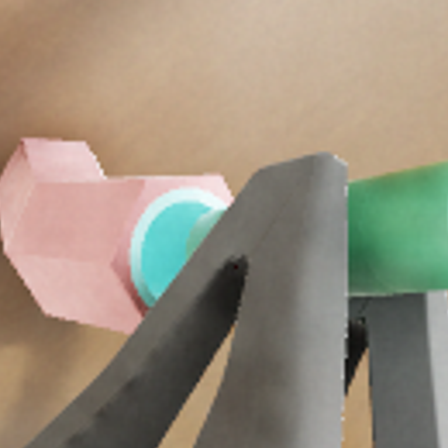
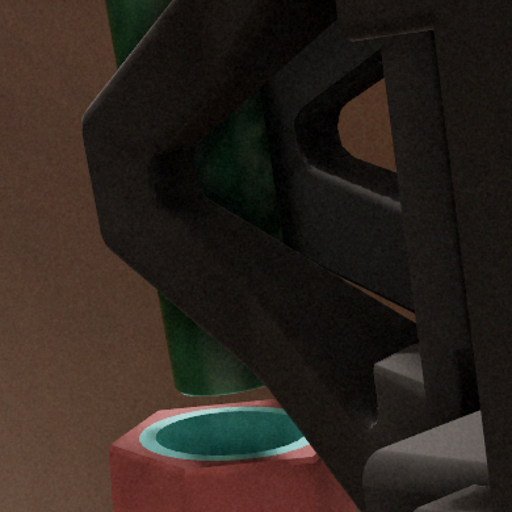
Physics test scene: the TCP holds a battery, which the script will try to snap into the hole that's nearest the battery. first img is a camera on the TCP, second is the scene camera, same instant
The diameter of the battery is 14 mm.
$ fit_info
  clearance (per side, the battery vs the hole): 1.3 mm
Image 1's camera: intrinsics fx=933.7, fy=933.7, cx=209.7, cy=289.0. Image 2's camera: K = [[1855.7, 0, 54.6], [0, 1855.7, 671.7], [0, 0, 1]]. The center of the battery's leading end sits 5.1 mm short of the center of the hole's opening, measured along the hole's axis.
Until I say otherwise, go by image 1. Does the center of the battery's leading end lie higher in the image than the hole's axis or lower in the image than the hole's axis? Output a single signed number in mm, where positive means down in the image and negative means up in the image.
-0.3
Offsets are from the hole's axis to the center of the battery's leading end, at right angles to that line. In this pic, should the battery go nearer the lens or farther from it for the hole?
Nearer
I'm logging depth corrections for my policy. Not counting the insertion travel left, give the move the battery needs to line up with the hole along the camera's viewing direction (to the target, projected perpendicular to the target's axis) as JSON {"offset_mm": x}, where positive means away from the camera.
{"offset_mm": -2.6}
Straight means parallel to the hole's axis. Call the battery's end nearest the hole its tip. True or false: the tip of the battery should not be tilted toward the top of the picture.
False
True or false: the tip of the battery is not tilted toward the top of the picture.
True
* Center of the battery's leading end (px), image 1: (222,257)
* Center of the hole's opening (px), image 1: (188,256)
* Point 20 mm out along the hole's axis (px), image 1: (272,263)
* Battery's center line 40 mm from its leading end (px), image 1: (430,228)
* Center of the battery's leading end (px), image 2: (239,380)
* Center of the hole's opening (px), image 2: (231,432)
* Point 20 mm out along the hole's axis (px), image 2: (223,248)
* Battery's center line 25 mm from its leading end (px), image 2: (200,148)
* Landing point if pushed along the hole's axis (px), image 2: (241,425)
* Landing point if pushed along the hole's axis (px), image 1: (203,255)
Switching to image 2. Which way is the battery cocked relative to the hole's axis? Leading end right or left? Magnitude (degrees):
Right, 7 degrees
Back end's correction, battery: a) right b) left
a
